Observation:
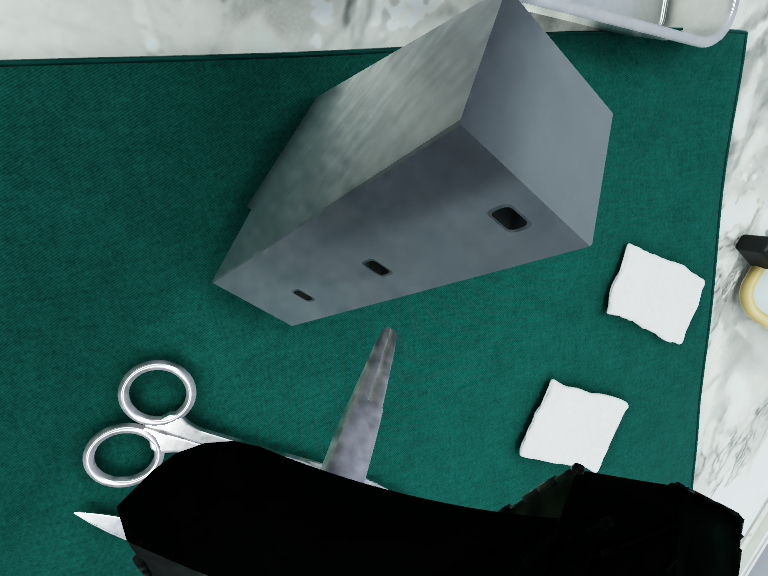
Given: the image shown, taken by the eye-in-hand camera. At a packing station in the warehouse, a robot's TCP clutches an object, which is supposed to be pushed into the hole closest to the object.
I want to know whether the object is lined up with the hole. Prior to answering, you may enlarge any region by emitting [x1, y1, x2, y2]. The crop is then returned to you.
[310, 230, 560, 480]
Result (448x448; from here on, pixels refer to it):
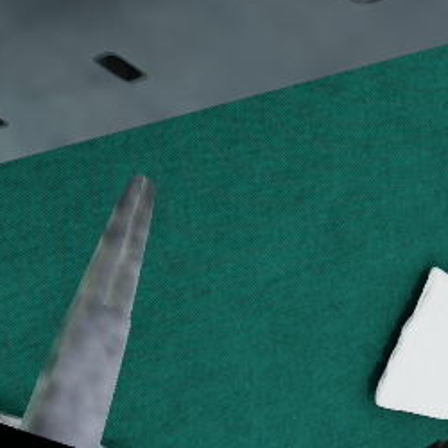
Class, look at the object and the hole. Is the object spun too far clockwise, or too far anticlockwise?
anticlockwise
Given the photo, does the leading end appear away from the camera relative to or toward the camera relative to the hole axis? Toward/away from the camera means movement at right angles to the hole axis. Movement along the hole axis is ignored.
toward
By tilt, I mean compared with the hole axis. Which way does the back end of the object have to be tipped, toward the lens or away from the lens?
Away from the lens
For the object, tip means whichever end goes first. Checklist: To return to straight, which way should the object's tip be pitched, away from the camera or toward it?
The tip should be pitched 21° toward the camera.
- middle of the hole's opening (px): [120, 68]
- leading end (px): [143, 178]
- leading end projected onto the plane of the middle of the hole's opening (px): [181, 69]
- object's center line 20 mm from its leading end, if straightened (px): [88, 339]
